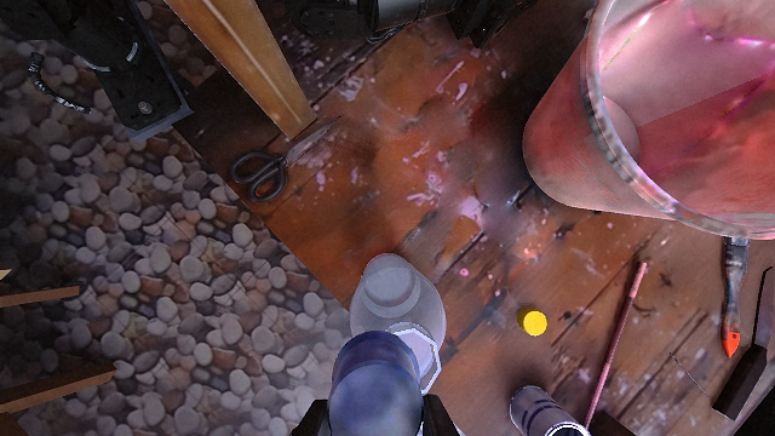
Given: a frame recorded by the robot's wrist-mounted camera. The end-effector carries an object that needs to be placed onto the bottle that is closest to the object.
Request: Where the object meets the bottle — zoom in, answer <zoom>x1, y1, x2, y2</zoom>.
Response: <zoom>290, 226, 500, 436</zoom>
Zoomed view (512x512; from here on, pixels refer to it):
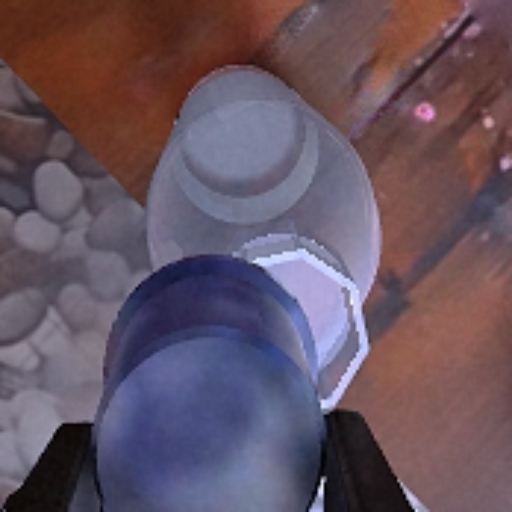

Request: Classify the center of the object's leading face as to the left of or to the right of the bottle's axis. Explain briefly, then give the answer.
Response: Leading end at [211, 361], bottle at [288, 334]
Gap along the axis ≈ 4.6 mm
Pushed straight on, it lands at [211, 346]
Its miss has a component of 77.7 px to the left
Scale that way ≈ 6.06 px/mm
Offset = 77.7 / 6.06 = 12.8 mm
Answer: Left

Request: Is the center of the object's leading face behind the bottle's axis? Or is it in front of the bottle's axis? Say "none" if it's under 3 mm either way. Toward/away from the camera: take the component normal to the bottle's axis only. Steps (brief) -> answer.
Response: Leading end at [211, 361], bottle at [288, 334]
Gap along the axis ≈ 4.6 mm
Pushed straight on, it lands at [211, 346]
Its miss has a component of 2.2 px away from the viewer
Scale that way ≈ 6.32 px/mm
Offset = 2.2 / 6.32 = 0.3 mm
Answer: none

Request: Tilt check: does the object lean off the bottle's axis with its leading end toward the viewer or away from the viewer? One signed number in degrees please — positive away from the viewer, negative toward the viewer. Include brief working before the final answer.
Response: If it were straight, the object would be seen about 27° from end-on
It's seen about 29° from end-on
Its back end leans 29 - 27 = 2° away from the viewer, so its leading end points toward the viewer
Answer: -2

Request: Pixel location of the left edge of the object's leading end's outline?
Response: [105, 374]

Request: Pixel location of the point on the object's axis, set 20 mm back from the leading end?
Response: [209, 453]

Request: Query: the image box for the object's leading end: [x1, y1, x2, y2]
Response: [106, 254, 314, 469]

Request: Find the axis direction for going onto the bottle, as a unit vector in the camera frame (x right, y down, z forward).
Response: [-0.03, 0.08, 1.00]

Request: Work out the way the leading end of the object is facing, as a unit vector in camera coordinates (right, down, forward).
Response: [-0.03, 0.04, 1.00]
